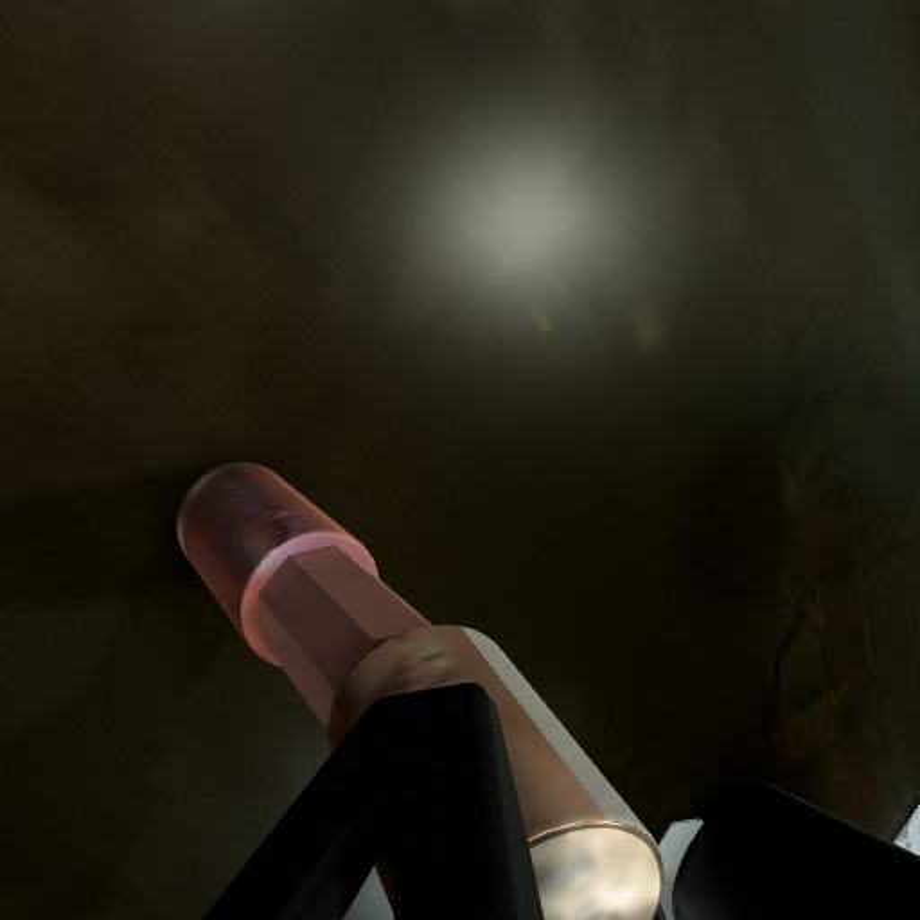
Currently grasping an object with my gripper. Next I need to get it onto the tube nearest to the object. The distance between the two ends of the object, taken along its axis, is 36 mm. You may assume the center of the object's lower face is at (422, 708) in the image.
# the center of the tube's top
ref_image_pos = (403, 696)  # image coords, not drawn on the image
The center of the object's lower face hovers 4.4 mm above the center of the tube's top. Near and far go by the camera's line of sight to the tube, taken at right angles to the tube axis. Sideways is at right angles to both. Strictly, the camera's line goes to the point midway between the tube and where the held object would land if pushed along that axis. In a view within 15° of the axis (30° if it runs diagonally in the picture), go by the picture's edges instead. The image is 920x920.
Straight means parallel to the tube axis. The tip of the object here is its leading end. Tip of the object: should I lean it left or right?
Left.
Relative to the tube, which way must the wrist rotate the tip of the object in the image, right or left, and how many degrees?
Left, 9 degrees
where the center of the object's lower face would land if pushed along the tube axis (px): (406, 692)
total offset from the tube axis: 1 mm
